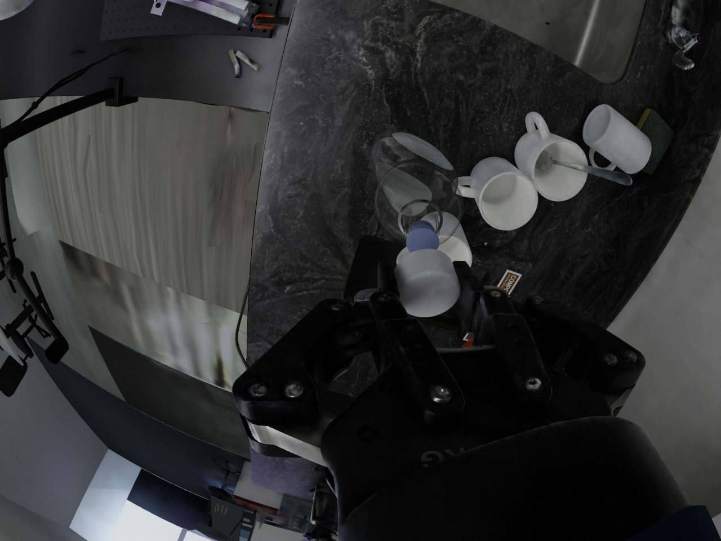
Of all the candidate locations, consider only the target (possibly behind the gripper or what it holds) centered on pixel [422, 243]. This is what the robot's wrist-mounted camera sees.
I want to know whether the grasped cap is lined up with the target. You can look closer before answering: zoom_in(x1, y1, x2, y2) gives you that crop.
zoom_in(370, 200, 500, 330)
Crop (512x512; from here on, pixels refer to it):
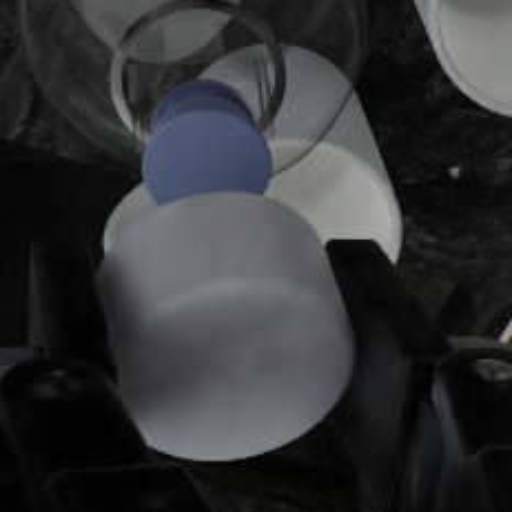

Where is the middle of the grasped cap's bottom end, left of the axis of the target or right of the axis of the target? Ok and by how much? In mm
0.4 mm left

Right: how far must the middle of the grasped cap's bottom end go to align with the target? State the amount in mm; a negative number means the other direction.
0.4

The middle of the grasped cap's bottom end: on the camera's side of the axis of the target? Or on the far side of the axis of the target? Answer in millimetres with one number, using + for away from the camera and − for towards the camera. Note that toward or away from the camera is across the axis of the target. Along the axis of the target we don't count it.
-1.8

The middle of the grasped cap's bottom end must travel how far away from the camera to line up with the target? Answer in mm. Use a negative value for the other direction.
1.8

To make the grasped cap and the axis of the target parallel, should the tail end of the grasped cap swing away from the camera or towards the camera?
towards

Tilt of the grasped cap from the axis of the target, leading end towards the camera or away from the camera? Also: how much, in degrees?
7 degrees towards

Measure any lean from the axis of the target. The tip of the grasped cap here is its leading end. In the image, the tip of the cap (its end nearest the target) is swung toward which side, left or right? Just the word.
left

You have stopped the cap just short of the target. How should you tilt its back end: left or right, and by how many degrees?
Left, 8°
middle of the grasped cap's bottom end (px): [211, 287]
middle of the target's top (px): [207, 170]
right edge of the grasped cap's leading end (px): [327, 270]
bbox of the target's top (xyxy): [142, 110, 272, 226]
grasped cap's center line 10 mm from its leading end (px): [224, 338]
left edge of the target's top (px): [141, 174]
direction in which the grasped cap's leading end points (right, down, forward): [-0.02, -0.64, 0.77]
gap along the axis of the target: 35.5 mm
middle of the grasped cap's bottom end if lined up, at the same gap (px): [215, 298]
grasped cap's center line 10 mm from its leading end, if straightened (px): [213, 331]
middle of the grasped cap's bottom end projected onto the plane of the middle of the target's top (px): [203, 160]
